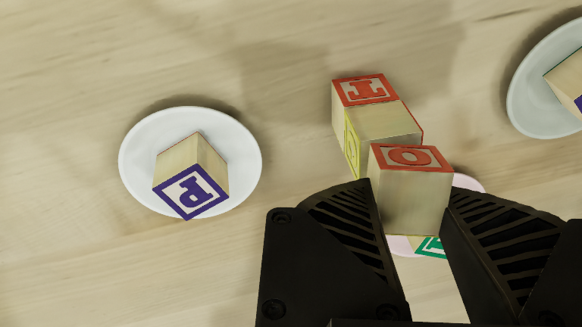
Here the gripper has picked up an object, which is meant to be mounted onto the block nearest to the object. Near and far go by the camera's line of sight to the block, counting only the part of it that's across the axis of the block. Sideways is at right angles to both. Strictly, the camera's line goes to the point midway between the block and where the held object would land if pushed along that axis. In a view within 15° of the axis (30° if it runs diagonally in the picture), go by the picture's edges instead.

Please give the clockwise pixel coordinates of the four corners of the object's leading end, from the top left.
(370, 142), (435, 145), (424, 205), (363, 202)
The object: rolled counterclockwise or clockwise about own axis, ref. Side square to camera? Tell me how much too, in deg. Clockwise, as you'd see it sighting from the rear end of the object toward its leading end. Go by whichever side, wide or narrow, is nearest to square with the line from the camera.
30° clockwise
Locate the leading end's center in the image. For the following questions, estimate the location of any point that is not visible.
(398, 174)
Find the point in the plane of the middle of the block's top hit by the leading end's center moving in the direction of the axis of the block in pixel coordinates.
(392, 164)
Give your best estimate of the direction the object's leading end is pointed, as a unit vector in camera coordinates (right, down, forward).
[0.03, -0.38, 0.92]
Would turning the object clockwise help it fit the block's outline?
No.
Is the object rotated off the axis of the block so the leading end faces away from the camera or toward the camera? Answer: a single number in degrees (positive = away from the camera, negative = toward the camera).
18
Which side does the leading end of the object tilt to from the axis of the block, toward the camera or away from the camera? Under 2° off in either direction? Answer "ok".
Away
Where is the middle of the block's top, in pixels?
(390, 161)
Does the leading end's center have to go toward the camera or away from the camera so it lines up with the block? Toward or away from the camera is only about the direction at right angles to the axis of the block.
Toward
